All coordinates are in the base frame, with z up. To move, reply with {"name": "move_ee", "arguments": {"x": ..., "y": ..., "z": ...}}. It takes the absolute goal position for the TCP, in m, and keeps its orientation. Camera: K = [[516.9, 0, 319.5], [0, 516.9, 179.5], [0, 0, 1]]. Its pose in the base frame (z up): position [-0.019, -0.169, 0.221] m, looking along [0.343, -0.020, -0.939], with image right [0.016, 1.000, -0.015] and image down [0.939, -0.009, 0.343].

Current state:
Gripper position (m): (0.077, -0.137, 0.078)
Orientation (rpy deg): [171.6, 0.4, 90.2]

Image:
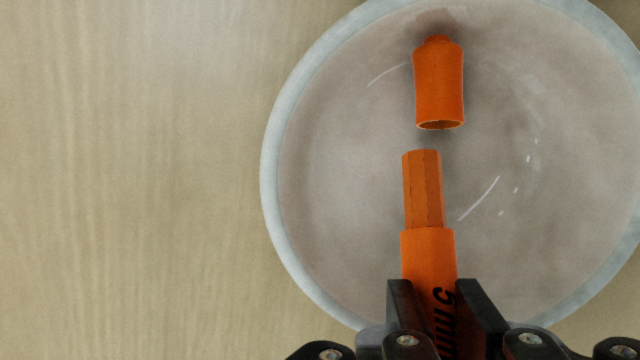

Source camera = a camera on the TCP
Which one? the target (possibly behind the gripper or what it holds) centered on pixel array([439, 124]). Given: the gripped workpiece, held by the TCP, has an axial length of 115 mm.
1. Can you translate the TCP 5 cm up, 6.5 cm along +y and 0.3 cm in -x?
{"name": "move_ee", "arguments": {"x": 0.074, "y": -0.072, "z": 0.128}}
